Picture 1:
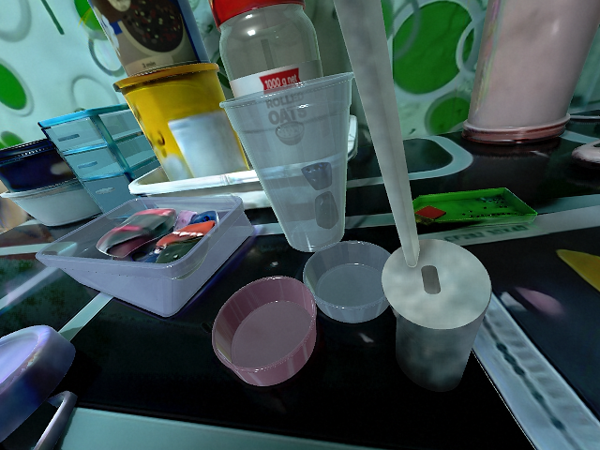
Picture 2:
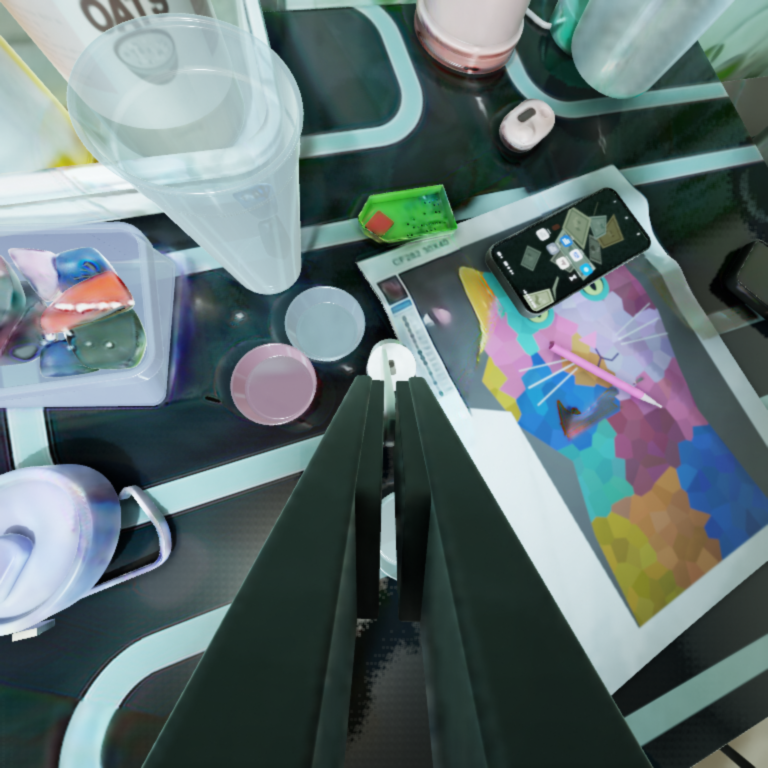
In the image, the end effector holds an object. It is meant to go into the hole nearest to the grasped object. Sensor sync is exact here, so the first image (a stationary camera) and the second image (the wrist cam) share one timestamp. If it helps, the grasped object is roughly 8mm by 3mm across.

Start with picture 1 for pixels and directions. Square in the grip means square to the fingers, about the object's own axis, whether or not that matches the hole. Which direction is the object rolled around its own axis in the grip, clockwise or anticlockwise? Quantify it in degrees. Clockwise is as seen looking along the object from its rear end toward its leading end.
7 degrees clockwise
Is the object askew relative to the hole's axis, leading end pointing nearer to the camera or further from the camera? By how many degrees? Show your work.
If it were straight, the object would be seen about 28° from end-on
It's seen about 25° from end-on
Its rear end leans 28 - 25 = 3° nearer to the camera, so its leading end points further from the camera
=> 3 degrees further
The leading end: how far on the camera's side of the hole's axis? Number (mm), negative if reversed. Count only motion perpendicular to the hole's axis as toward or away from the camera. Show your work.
Leading end at (413, 256), hole at (430, 279)
Gap along the axis ≈ 0.4 mm
Pushed straight in, it lands at (413, 256)
Its miss has a component of 23.4 px further from the camera
Scale that way ≈ 2.87 px/mm
Offset = 23.4 / 2.87 = 8.2 mm
=> -8.2
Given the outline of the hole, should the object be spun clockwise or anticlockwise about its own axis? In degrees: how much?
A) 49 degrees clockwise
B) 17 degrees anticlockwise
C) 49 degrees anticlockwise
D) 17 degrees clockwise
B
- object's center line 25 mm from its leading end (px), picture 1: (404, 215)
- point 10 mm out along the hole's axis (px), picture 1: (429, 265)
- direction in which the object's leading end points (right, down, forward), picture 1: [0.45, 0.52, 0.73]
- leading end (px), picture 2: (383, 355)
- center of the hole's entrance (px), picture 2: (391, 367)
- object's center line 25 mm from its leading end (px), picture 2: (384, 363)
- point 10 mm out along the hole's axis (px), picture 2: (392, 370)
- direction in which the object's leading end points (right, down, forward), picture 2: [-0.02, -0.26, 0.97]
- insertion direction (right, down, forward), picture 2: [-0.01, -0.21, 0.98]
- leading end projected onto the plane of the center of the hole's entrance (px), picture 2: (383, 355)
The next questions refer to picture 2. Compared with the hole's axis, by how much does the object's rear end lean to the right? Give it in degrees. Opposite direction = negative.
0
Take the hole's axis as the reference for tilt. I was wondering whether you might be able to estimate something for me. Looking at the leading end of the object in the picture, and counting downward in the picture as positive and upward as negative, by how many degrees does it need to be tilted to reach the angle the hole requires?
+3°
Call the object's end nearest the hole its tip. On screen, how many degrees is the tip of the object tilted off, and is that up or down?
3°, up
